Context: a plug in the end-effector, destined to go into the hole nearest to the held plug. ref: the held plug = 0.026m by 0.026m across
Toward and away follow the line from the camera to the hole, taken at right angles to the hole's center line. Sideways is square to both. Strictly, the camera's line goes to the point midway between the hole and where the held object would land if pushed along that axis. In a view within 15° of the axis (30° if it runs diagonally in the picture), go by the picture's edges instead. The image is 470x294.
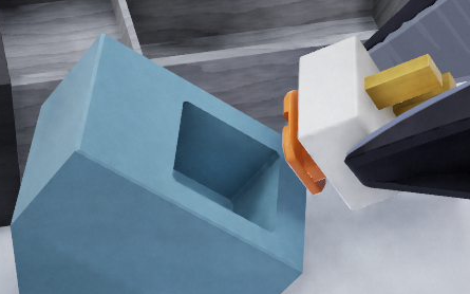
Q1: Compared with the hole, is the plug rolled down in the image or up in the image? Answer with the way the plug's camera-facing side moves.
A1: Down
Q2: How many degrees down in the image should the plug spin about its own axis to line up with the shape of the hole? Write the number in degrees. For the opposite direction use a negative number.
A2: -4
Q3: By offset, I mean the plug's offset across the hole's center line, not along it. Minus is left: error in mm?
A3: 7.9 mm
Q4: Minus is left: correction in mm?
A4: -7.9 mm
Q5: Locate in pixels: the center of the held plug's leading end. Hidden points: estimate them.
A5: (298, 144)
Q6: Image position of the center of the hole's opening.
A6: (228, 165)
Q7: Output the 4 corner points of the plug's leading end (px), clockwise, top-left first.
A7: (282, 86), (315, 132), (315, 202), (280, 156)
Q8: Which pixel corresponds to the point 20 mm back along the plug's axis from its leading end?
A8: (380, 113)
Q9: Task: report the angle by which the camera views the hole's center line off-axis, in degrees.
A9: 55
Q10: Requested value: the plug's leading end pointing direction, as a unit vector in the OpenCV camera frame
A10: [-0.89, 0.34, 0.30]
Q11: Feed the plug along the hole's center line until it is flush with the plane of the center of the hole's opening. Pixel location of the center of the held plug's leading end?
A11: (259, 184)
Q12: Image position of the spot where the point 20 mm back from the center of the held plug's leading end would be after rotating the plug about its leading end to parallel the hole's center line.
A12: (353, 87)
